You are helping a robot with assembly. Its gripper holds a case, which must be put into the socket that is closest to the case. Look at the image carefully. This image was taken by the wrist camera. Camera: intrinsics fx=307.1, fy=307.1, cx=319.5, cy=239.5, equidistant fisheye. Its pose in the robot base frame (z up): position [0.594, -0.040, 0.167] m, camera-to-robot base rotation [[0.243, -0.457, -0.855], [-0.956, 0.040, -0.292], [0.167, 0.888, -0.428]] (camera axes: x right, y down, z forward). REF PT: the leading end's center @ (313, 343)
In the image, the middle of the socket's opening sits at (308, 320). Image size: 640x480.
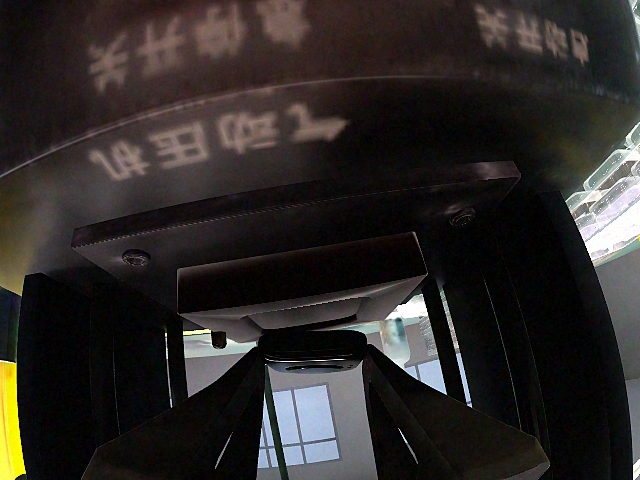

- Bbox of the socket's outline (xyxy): [233, 293, 375, 337]
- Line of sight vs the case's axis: 78°
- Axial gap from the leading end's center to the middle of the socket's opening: 0.97 cm
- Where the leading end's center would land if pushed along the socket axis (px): (309, 319)
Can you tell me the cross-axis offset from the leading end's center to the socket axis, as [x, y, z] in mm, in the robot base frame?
[-1.4, 0.3, 0.0]
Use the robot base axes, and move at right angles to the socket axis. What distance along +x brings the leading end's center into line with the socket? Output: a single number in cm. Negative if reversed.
-0.14
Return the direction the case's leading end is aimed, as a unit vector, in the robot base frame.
[-0.05, -0.15, -0.99]
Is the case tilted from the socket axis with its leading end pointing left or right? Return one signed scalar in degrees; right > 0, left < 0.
8
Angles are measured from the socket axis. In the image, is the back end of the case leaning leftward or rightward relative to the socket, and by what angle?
Leftward, 8°
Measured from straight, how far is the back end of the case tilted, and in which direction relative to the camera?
5°, toward the camera
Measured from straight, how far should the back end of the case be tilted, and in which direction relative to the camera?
5°, away from the camera
